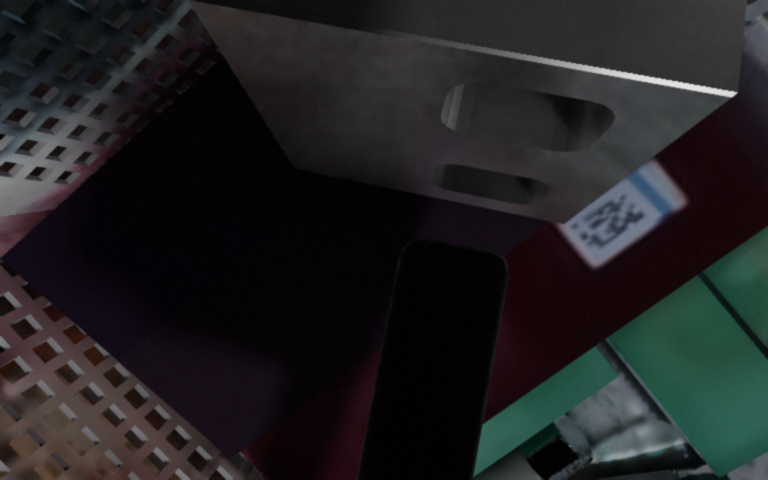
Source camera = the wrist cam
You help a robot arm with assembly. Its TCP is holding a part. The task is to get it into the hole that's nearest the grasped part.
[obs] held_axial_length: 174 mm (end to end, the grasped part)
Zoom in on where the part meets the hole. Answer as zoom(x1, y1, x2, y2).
zoom(330, 0, 750, 420)
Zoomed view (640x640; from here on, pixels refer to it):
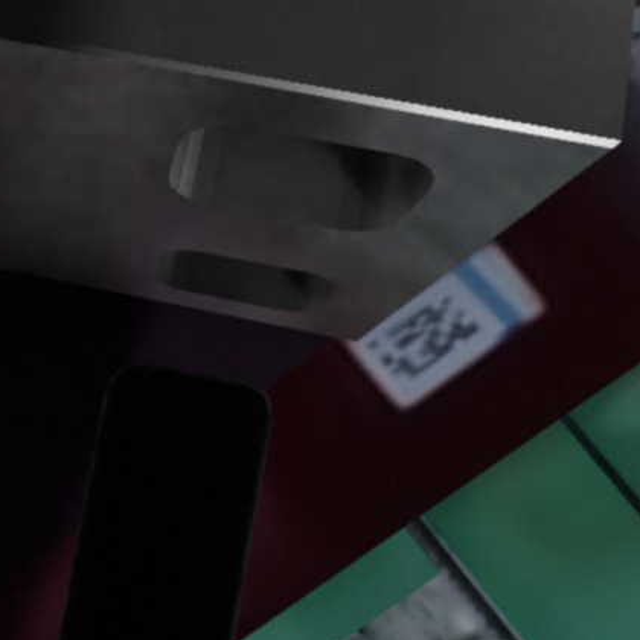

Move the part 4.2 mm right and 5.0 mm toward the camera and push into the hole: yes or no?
Yes. It's already straight, so go ahead.

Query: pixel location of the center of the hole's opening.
(239, 282)

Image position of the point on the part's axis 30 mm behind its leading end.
(152, 584)

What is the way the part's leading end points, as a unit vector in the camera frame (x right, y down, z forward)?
[0.21, -0.96, 0.19]

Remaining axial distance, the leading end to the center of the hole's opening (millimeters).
13.7 mm

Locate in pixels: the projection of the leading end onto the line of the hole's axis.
(221, 374)

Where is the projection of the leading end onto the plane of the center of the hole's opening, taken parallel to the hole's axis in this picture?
(208, 288)

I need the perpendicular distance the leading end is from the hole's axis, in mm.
6.6 mm
